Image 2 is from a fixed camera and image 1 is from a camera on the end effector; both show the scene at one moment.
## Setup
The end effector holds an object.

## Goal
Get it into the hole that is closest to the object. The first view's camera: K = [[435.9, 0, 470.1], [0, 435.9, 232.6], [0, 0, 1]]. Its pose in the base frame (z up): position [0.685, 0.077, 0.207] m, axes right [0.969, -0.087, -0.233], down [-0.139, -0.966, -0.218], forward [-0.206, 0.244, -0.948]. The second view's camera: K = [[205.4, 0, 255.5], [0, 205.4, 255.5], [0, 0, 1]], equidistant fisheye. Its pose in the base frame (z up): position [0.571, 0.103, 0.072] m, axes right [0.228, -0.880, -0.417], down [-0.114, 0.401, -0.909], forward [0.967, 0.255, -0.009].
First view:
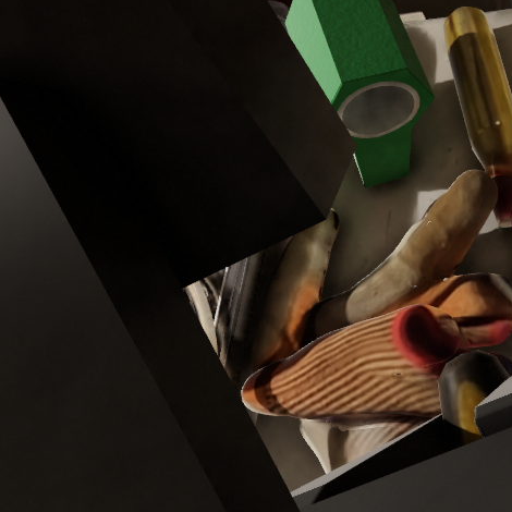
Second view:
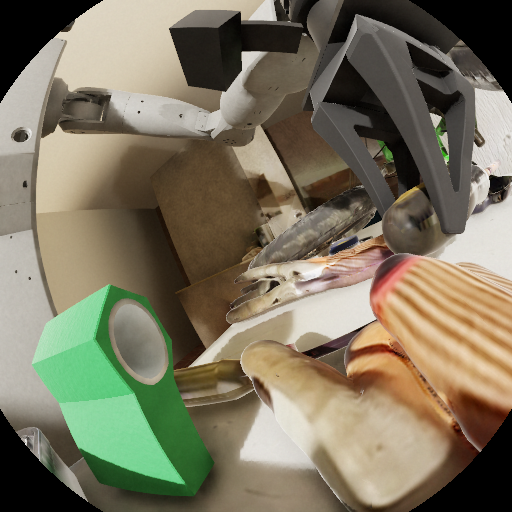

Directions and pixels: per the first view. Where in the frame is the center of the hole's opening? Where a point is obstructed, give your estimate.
[379, 111]
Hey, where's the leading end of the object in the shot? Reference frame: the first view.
[461, 354]
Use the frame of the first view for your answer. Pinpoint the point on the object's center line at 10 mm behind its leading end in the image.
[472, 382]
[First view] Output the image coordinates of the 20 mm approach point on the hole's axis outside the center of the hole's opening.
[395, 153]
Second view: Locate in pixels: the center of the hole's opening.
[141, 340]
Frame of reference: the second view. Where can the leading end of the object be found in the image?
[392, 240]
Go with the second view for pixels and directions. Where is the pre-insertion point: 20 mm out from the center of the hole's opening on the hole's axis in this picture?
[184, 323]
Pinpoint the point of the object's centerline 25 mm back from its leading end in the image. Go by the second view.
[426, 217]
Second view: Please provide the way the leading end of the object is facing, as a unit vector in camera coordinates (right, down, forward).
[-0.91, 0.42, -0.06]
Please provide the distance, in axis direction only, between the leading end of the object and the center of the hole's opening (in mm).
99.1
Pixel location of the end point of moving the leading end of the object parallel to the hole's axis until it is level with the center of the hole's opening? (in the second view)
[142, 356]
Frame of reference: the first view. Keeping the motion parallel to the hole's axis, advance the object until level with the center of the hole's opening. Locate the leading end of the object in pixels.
[373, 122]
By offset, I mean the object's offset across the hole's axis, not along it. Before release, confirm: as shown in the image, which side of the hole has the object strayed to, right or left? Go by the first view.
Left
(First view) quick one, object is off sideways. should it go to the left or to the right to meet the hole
to the right
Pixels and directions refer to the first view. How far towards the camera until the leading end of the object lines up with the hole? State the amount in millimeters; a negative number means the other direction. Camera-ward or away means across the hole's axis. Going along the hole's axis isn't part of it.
5.5
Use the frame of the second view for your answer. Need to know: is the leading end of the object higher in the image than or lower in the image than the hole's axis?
lower
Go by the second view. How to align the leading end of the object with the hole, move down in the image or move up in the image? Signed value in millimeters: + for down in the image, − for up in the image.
-5.4
